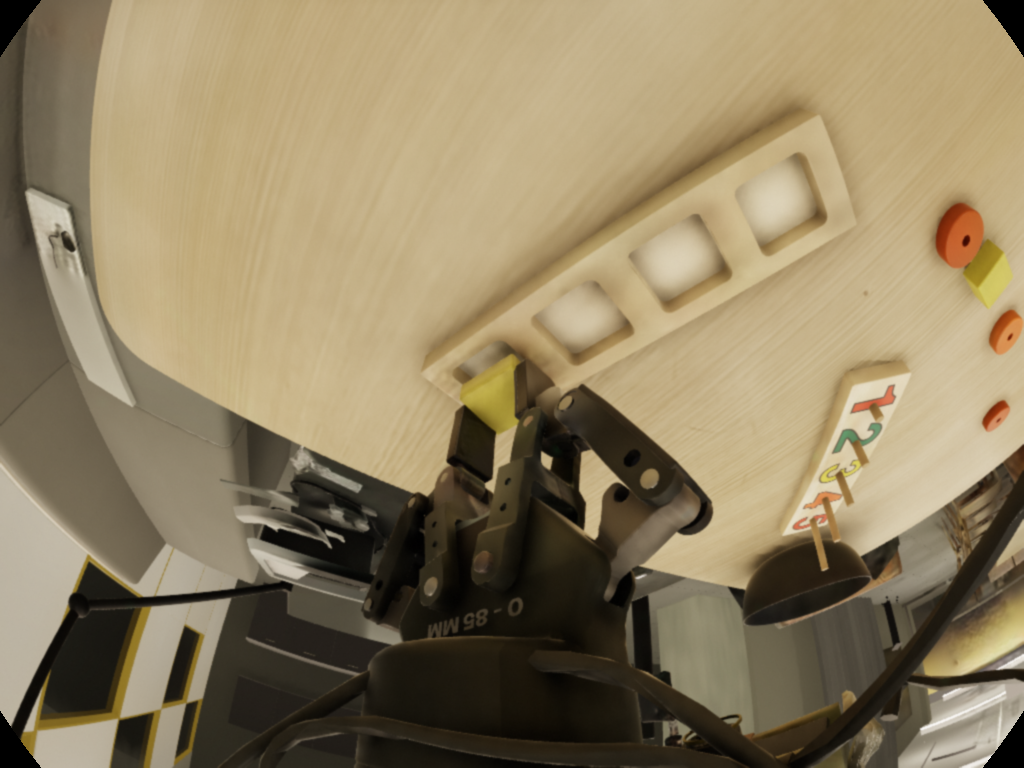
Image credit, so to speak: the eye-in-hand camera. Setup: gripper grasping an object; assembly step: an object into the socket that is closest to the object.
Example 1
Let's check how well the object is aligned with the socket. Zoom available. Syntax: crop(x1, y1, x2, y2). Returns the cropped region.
crop(400, 260, 620, 480)
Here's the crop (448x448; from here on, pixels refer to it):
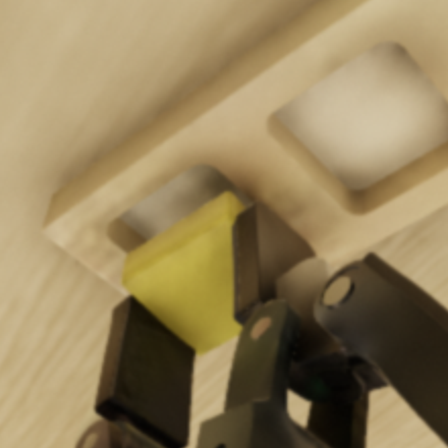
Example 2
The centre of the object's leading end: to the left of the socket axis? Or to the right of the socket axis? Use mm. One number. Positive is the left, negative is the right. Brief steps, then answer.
Leading end at (214, 262), socket at (201, 240)
Gap along the axis ≈ 5.8 mm
Pushed straight in, it lands at (215, 245)
Its miss has a component of 15.1 px to the right
Scale that way ≈ 4.13 px/mm
Offset = 15.1 / 4.13 = 3.7 mm
Answer: -3.7
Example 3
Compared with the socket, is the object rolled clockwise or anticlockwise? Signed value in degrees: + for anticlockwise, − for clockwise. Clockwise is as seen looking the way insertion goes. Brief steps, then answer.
Across its leading end, its midline runs from (163, 293) to (268, 230)
Matched to the socket, that would run from (166, 295) to (265, 227)
So it's rolled about 4° clockwise
Answer: -4
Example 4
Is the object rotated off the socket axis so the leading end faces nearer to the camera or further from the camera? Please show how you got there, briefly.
If it were straight, the object would be seen about 45° from end-on
It's seen about 38° from end-on
Its rear end leans 45 - 38 = 7° nearer to the camera, so its leading end points further from the camera
Answer: Further
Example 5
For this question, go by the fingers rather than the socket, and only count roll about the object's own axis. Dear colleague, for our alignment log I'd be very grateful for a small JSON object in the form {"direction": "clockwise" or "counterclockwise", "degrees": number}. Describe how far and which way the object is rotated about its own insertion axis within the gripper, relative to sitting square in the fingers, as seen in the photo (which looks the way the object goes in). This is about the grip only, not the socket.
{"direction": "clockwise", "degrees": 6}
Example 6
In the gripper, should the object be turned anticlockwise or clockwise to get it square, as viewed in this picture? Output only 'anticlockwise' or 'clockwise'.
anticlockwise
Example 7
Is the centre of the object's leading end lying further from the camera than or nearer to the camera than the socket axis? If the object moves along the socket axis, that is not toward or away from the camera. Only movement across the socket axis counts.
Further
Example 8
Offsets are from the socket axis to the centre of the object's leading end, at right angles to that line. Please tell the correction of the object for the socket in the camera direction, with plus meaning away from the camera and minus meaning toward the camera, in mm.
-1.3 mm
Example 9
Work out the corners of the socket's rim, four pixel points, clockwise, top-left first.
(98, 230), (204, 158), (305, 250), (198, 309)
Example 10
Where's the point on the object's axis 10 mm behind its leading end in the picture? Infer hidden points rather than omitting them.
(212, 289)
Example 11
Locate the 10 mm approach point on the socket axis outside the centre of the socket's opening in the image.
(197, 269)
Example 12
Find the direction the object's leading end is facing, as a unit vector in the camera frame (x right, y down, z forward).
[0.02, -0.60, 0.80]
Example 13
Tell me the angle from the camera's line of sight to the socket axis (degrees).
44
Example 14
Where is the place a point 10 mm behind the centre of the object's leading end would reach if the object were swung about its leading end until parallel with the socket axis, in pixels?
(210, 293)
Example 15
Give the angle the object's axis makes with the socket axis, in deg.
8
